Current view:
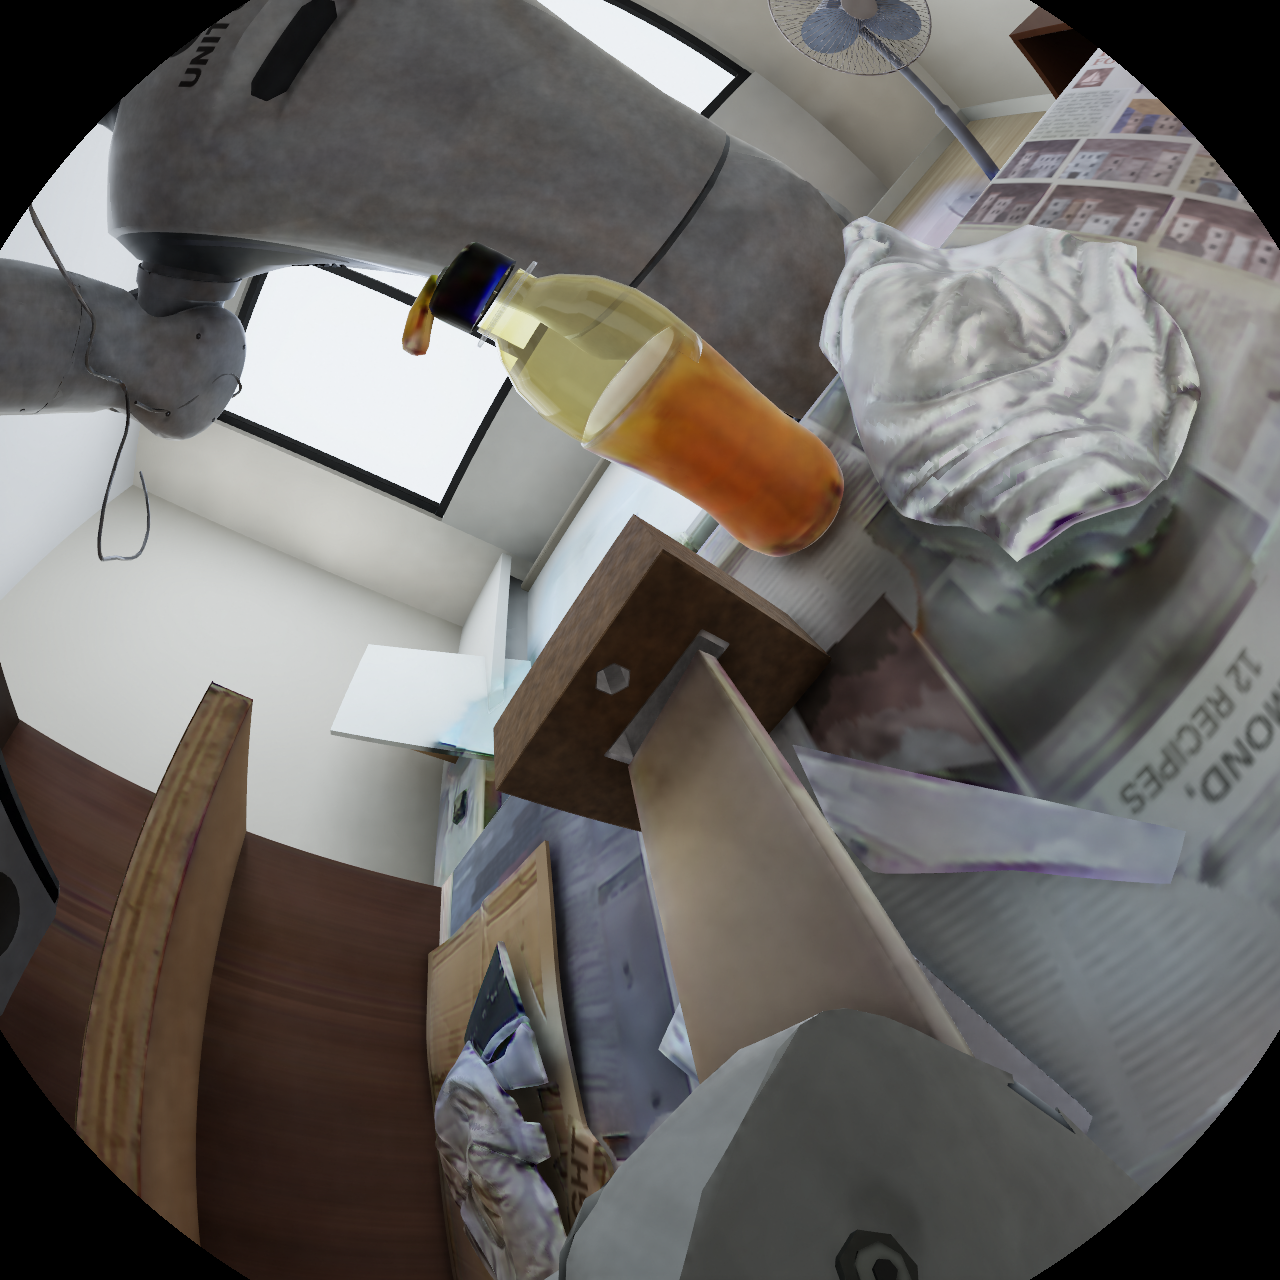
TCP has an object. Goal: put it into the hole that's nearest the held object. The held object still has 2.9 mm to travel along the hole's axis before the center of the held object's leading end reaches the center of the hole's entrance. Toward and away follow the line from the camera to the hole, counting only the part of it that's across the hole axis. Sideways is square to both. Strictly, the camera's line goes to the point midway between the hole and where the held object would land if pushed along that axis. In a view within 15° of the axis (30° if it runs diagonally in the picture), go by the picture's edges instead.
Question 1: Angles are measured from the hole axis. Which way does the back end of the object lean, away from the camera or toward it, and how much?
Toward the camera, 11 degrees.

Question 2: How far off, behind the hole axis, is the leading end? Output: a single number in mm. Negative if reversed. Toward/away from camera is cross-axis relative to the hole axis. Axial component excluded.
2.2

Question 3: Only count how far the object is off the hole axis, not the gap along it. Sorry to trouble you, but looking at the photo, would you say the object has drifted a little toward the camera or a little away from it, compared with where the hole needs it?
away

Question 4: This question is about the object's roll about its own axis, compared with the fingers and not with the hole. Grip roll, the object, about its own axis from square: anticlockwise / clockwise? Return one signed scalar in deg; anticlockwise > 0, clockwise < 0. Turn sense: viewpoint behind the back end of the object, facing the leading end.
-6

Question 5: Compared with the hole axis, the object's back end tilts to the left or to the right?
Left

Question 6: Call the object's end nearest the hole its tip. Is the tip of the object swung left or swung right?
It's swung right.

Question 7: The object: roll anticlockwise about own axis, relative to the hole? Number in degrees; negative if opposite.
5
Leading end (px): (670, 712)
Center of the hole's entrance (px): (664, 702)
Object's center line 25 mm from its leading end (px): (687, 756)
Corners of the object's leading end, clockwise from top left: (697, 648), (715, 656), (644, 770), (627, 763)
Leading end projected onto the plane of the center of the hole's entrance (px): (667, 707)
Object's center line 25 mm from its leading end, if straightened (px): (696, 767)
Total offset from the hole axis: 2.2 mm
